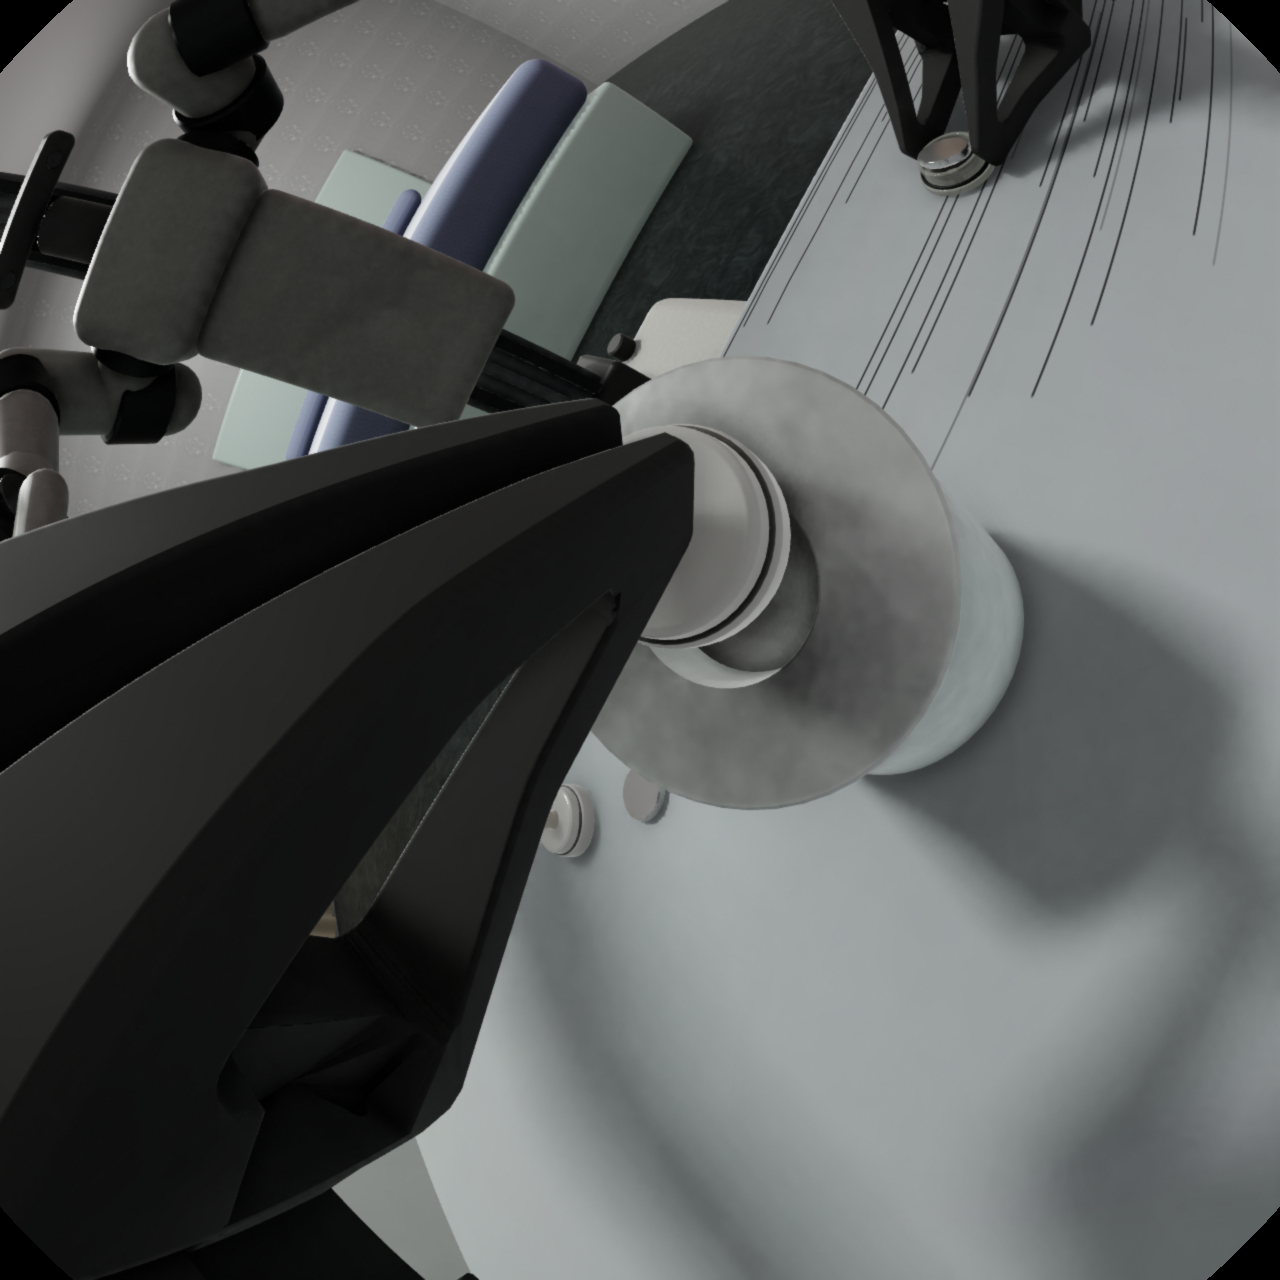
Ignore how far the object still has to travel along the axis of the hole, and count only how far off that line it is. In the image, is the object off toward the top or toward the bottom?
Top
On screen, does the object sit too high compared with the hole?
Yes
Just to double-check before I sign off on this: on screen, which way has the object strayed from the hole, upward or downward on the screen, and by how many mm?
Upward, 6.8 mm
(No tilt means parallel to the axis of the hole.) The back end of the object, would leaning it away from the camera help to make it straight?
Yes
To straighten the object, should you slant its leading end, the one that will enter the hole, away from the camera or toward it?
toward
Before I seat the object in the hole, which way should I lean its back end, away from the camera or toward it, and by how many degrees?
Away from the camera, by 3 degrees.
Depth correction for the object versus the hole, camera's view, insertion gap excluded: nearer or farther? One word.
nearer
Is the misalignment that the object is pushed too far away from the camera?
Yes
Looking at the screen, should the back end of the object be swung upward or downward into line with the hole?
downward
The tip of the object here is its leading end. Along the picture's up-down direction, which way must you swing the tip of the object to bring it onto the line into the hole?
Upward
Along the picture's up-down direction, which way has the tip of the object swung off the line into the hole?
Downward
